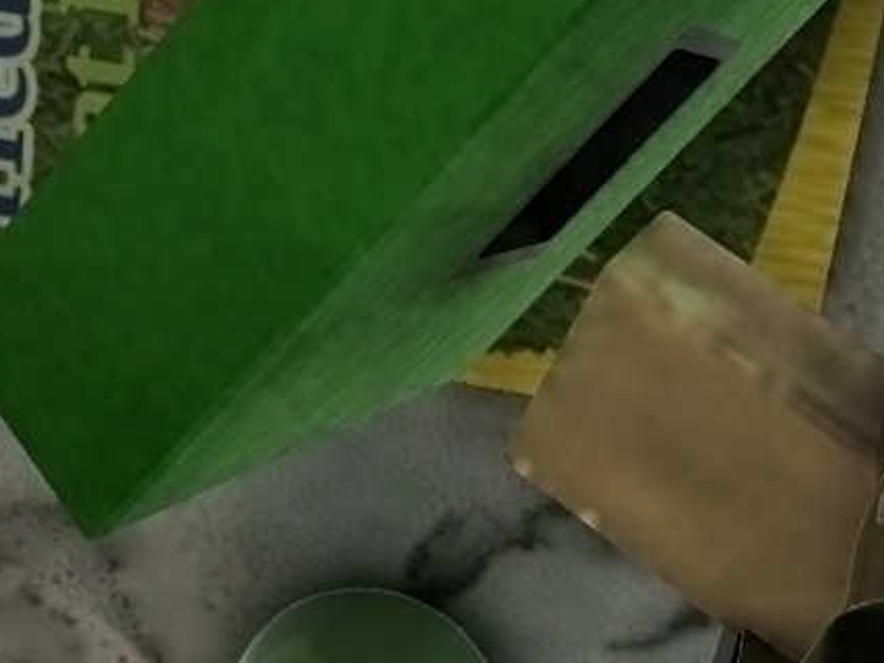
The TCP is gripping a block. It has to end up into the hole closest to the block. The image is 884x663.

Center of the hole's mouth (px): (606, 154)
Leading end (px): (583, 330)
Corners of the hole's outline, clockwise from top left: (676, 46), (723, 61), (549, 242), (474, 259)
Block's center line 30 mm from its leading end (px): (848, 514)
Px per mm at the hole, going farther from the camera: 2.2
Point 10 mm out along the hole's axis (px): (670, 223)
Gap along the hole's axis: 13 mm
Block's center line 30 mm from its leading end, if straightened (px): (800, 576)
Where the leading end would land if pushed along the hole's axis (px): (500, 235)
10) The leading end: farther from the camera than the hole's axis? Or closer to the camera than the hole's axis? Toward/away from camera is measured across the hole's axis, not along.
Closer
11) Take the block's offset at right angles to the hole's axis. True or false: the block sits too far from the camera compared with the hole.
False
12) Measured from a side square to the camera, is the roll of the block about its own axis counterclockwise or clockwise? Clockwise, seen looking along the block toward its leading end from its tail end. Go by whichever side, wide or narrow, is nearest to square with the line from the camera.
Counterclockwise
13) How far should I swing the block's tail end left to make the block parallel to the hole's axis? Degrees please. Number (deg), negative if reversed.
14
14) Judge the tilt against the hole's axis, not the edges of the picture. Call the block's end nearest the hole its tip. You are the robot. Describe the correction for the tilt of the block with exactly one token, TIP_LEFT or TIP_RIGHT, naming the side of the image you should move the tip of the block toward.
TIP_RIGHT
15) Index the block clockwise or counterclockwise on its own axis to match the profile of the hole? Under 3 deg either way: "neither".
Clockwise
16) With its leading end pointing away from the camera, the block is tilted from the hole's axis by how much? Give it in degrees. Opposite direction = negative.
0
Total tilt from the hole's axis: 14 deg
